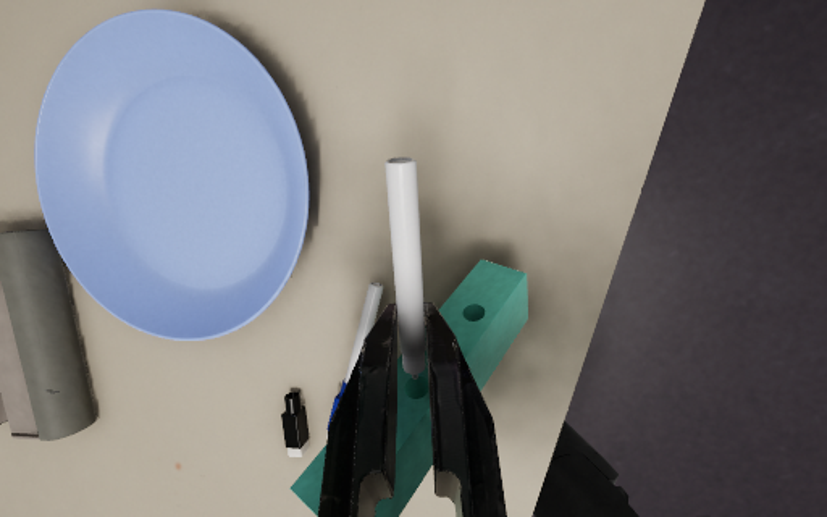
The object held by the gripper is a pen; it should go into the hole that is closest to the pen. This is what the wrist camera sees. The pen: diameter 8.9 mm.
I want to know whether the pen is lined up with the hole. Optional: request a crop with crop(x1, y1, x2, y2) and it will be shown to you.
crop(340, 300, 510, 470)
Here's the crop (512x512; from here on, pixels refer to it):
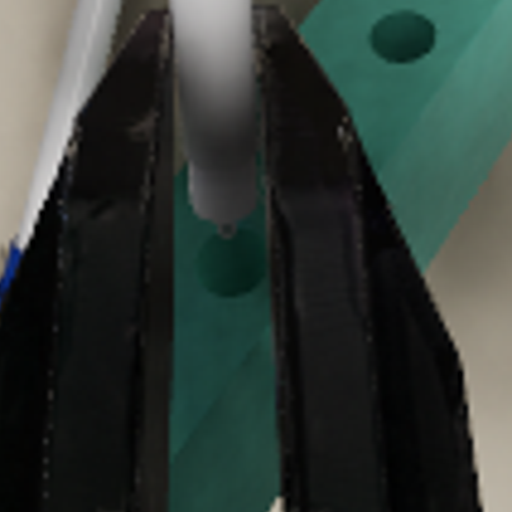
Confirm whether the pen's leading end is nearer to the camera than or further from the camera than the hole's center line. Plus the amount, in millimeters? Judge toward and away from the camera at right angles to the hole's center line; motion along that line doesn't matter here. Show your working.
Leading end at (227, 236), hole at (232, 261)
Gap along the axis ≈ 9.0 mm
Pushed straight in, it lands at (241, 276)
Its miss has a component of 17.0 px nearer to the camera
Scale that way ≈ 7.03 px/mm
Offset = 17.0 / 7.03 = 2.4 mm
Final answer: nearer, 2.4 mm
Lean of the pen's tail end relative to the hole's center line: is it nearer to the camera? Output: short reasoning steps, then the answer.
Leading end at (227, 236)
30 mm back along its center line: (213, 25)
If it were straight, that would be at (169, 76)
The difference has a component of 38.7 px further from the camera
At about 6.98 px/mm, that's 38.7 / 6.98 = 5.5 mm
Its tail end leans asin(5.5 / 30) = 11° that way, so its leading end points nearer to the camera
Final answer: no
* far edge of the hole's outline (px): (221, 230)
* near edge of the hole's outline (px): (244, 294)
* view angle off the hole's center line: 33 deg
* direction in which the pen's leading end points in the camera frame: [0.05, 0.89, 0.45]
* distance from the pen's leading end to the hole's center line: 2.5 mm
